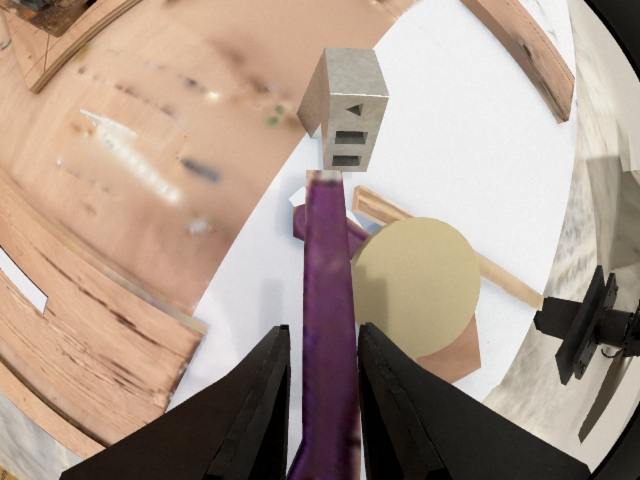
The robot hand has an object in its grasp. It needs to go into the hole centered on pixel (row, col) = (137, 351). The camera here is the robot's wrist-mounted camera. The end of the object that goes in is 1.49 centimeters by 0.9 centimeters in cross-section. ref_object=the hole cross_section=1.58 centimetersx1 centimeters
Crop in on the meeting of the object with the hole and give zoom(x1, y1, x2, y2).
zoom(140, 0, 470, 330)
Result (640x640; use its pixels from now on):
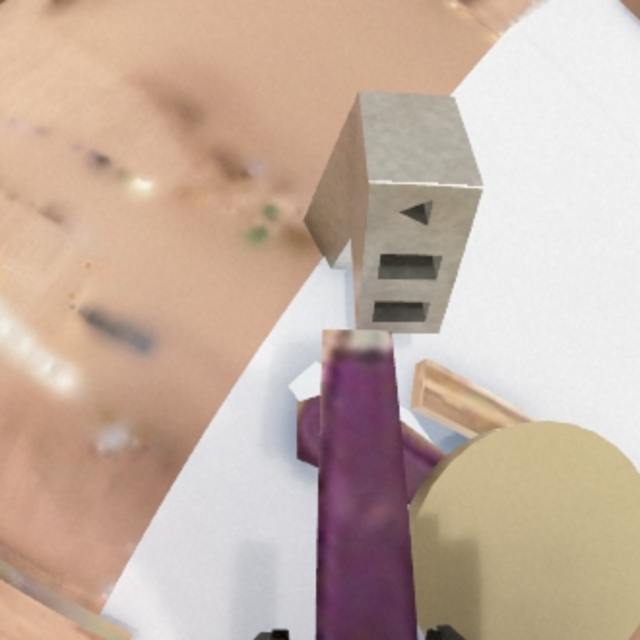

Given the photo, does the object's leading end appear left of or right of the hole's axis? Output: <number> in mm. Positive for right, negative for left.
-13.6

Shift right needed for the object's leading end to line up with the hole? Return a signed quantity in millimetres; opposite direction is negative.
13.6

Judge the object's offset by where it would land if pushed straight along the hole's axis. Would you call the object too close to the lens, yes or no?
Yes

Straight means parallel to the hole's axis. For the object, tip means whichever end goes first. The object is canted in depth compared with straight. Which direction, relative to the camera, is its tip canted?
Toward the camera

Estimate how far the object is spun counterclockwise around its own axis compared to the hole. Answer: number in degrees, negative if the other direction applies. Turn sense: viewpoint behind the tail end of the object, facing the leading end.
3.0

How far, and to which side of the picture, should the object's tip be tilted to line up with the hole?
1.5° to the left

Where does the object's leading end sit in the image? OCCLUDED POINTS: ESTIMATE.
(356, 338)

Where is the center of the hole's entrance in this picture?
(409, 267)

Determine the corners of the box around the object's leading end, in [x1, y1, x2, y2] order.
[322, 327, 391, 349]

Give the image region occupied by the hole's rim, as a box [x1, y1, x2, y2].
[377, 254, 442, 280]

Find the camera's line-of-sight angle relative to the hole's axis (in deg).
49.2°

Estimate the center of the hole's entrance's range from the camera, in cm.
14.2 cm

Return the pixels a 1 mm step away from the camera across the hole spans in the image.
2.5

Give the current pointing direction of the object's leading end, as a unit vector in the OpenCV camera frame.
[-0.02, -0.96, 0.26]

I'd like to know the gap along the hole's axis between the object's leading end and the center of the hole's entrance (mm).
30.9 mm

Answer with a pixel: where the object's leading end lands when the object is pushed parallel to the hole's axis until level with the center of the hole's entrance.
(350, 233)

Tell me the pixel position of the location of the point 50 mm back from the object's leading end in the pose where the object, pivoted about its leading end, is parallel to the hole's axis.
(369, 586)
